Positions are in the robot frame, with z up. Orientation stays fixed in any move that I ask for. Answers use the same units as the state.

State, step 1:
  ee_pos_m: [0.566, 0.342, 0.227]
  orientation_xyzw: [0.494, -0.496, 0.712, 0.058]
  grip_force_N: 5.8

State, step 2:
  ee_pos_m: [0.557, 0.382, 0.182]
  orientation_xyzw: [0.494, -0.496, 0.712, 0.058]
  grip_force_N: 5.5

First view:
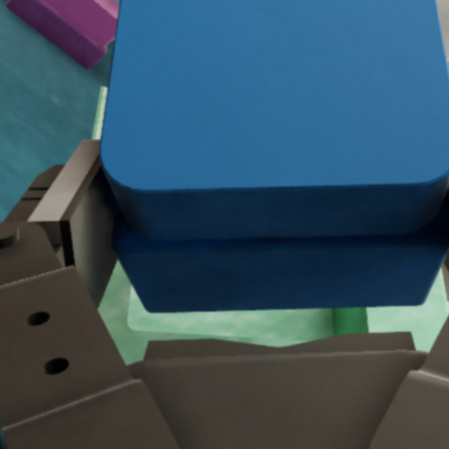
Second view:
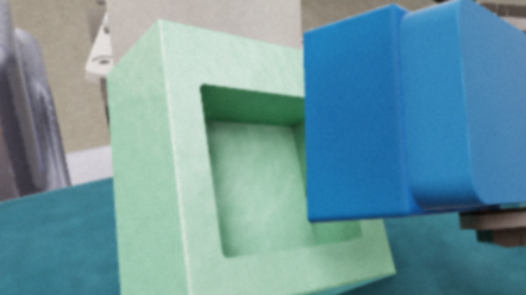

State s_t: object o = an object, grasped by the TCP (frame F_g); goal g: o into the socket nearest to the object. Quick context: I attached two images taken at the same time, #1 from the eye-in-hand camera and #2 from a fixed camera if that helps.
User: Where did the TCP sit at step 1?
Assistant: [0.566, 0.342, 0.227]
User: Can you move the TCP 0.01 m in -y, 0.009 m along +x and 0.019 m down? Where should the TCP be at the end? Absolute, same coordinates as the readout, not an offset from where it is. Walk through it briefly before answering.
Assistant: Now at [0.557, 0.382, 0.182]
Move by [0.009, -0.010, -0.019]
x: 0.557 + 0.009 = 0.566
y: 0.382 - 0.010 = 0.372
z: 0.182 - 0.019 = 0.163
=> [0.566, 0.372, 0.163]
